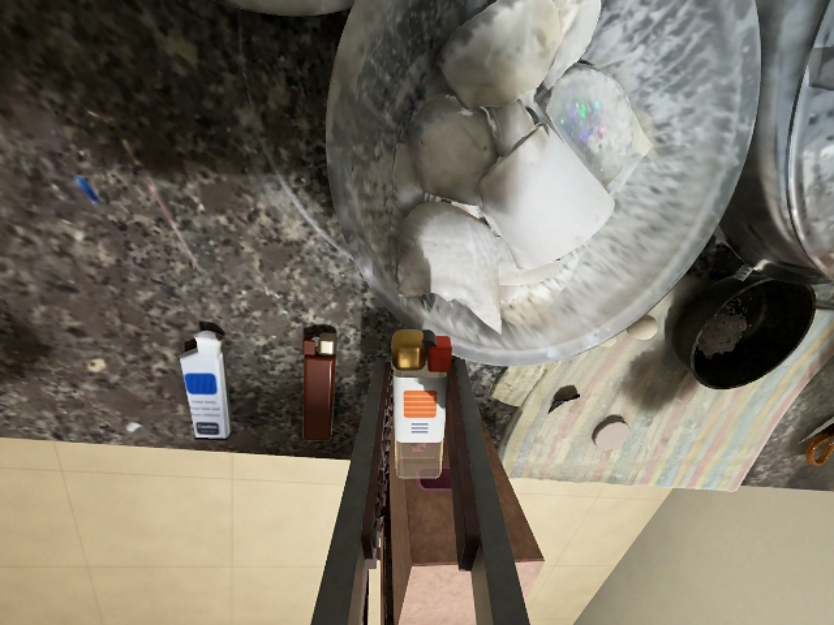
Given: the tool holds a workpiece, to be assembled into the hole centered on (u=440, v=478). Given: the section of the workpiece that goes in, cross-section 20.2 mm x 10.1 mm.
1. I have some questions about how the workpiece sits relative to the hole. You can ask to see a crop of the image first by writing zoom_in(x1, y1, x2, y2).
zoom_in(270, 260, 540, 530)
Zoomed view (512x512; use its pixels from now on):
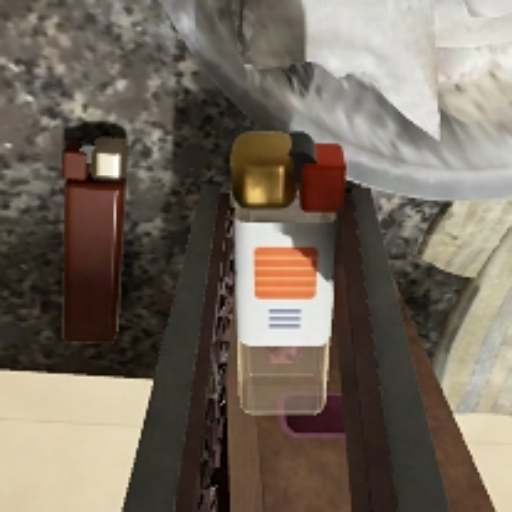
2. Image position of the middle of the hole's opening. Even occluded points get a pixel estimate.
[324, 413]
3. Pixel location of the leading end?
[282, 399]
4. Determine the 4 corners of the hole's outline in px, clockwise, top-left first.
[282, 394], [358, 395], [368, 433], [287, 433]
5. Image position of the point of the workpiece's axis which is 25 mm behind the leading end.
[283, 326]
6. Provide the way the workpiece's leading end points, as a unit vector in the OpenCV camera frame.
[-0.01, 0.88, 0.47]
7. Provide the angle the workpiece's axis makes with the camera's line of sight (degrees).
34°
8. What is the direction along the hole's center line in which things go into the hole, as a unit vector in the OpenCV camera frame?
[-0.15, 0.92, 0.36]
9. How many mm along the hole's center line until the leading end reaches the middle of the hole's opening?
15 mm
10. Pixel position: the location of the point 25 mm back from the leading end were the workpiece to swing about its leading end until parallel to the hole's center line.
[299, 317]
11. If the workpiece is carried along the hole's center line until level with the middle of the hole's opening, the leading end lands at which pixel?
[272, 444]
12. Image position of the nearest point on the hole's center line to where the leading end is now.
[335, 370]
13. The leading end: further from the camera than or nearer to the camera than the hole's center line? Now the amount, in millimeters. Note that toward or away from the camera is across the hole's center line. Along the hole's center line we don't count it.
nearer, 13 mm
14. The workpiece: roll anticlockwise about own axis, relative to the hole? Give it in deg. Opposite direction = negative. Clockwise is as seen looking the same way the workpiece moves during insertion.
-6
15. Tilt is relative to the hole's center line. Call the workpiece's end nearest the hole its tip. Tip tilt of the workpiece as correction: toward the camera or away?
As correction, the tip should be tilted 8° toward the camera.
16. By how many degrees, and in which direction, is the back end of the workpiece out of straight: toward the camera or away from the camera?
8°, toward the camera
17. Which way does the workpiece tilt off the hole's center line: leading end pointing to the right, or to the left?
right
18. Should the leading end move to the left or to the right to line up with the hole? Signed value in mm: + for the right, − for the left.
11
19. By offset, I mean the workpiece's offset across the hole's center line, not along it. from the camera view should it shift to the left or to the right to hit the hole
to the right
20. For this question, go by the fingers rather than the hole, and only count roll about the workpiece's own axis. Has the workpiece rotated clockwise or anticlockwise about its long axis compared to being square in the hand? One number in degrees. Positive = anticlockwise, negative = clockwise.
1
